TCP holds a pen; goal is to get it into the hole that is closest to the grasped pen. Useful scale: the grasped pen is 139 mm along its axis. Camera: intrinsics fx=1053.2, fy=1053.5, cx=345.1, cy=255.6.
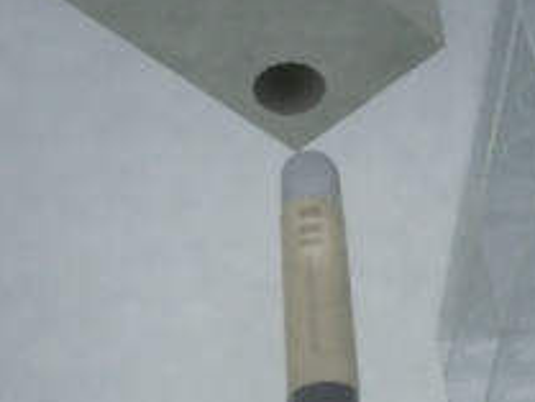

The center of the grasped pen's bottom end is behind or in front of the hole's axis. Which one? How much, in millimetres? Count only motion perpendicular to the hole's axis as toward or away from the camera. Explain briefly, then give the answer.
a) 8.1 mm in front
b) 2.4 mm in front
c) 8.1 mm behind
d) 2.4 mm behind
Leading end at (308, 164), hole at (289, 89)
Gap along the axis ≈ 9.0 mm
Pushed straight in, it lands at (306, 124)
Its miss has a component of 35.6 px away from the viewer
Scale that way ≈ 4.39 px/mm
Offset = 35.6 / 4.39 = 8.1 mm
=> c
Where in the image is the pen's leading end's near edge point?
(308, 145)
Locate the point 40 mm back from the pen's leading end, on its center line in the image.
(322, 377)
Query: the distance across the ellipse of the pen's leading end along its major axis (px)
55 px
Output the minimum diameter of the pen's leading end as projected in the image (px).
37 px
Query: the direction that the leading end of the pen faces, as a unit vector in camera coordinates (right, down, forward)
[-0.07, -0.79, 0.60]
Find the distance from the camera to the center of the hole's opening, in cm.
17.2 cm
